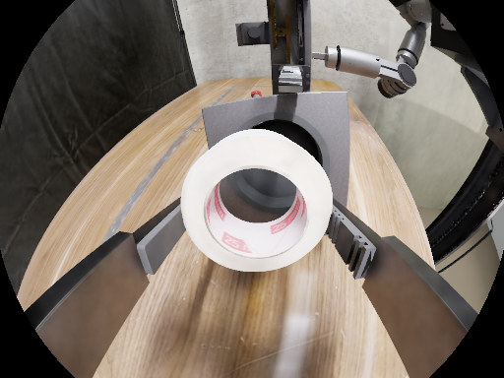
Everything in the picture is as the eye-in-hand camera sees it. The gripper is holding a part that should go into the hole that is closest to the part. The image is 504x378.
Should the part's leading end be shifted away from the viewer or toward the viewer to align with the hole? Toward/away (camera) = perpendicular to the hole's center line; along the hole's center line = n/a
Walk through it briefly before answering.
Leading end at (255, 189), hole at (276, 166)
Gap along the axis ≈ 33.9 mm
Pushed straight in, it lands at (263, 171)
Its miss has a component of 8.6 px away from the viewer
Scale that way ≈ 1.3 px/mm
Offset = 8.6 / 1.3 = 6.6 mm
=> Toward
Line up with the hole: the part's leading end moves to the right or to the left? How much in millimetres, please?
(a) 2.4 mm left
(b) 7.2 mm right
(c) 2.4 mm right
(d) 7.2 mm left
b
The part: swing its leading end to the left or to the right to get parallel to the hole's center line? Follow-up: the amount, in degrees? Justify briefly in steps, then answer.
Leading end at (255, 189)
30 mm back along its center line: (254, 219)
If it were straight, that would be at (242, 218)
The difference has a component of 11.9 px to the right
At about 2.43 px/mm, that's 11.9 / 2.43 = 4.9 mm
Its back end leans asin(4.9 / 30) = 9° that way, so its leading end points to the left
=> 9 deg right
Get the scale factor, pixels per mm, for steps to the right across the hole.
1.4
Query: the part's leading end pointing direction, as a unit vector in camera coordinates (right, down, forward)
[0.03, -0.40, 0.92]
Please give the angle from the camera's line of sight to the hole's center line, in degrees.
17
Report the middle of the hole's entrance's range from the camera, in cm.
12.9 cm
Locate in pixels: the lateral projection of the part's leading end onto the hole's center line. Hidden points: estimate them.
(271, 184)
